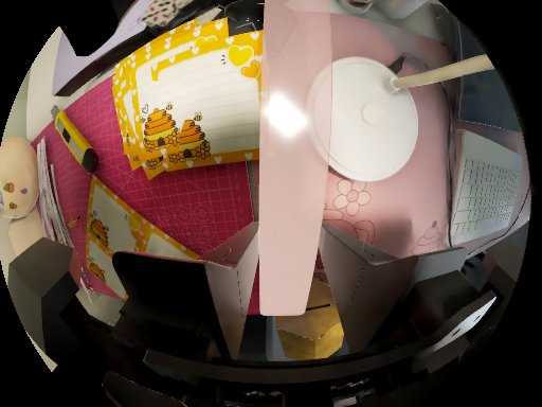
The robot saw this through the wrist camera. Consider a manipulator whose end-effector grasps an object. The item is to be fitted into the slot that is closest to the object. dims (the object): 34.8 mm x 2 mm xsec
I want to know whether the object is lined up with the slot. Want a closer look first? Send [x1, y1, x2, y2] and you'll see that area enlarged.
[170, 110, 400, 340]
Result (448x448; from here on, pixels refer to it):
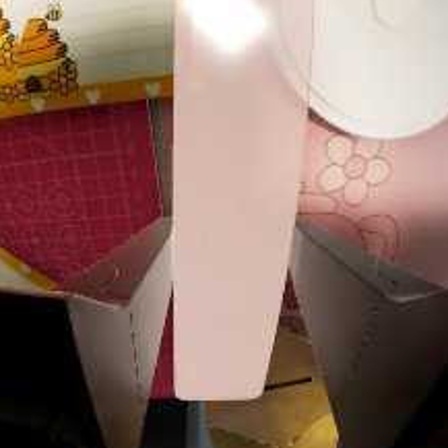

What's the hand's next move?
Tilt the object's tail end 11.3° left, pivoting on its leading end. Move the object 21.9 mm right and 3.9 mm away from the camera. Then guide it straight in.

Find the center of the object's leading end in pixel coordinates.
(218, 398)

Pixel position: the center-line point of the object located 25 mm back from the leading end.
(222, 358)

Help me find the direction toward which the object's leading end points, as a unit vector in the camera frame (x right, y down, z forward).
[-0.02, 0.94, 0.35]

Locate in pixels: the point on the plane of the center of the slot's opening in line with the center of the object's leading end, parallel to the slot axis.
(219, 402)
